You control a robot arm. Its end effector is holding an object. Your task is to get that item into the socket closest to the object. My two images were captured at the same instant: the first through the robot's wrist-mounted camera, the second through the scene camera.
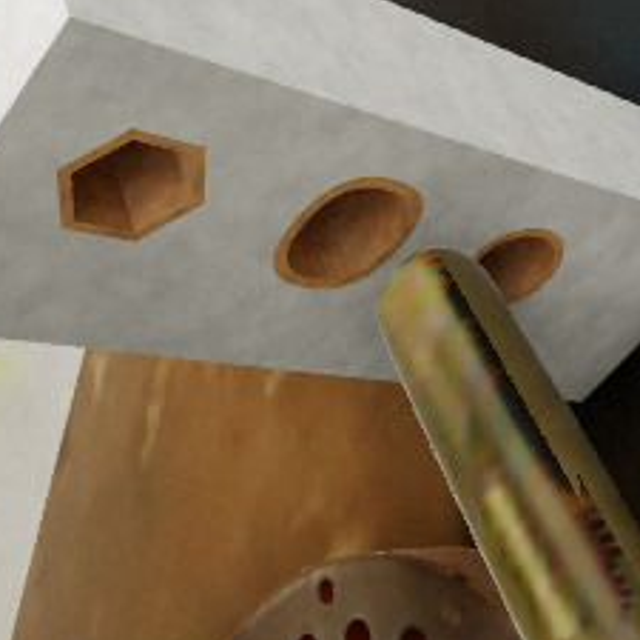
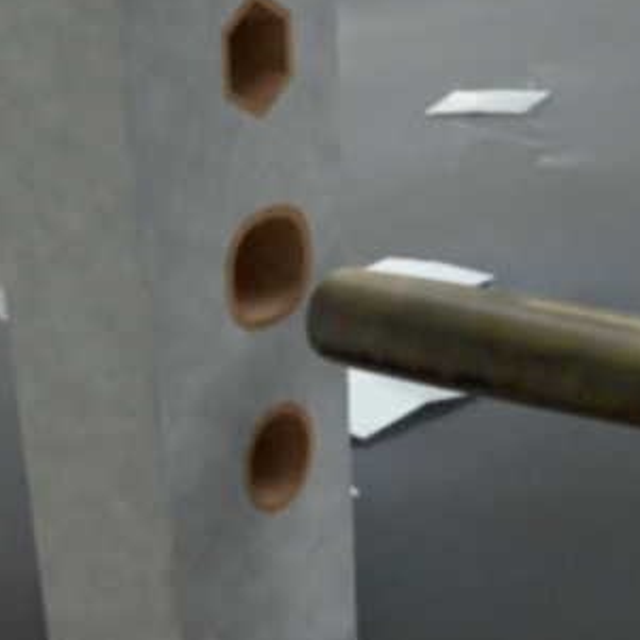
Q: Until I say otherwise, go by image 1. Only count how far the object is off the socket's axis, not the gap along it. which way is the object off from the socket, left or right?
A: right
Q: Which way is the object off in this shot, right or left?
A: It's off to the right.
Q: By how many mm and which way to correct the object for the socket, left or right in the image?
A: 4.9 mm left
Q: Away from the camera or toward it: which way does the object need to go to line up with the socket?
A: toward
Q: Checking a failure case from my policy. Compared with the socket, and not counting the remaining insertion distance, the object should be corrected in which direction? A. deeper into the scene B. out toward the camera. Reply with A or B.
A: B
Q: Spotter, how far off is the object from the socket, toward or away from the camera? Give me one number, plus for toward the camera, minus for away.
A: -2.8 mm
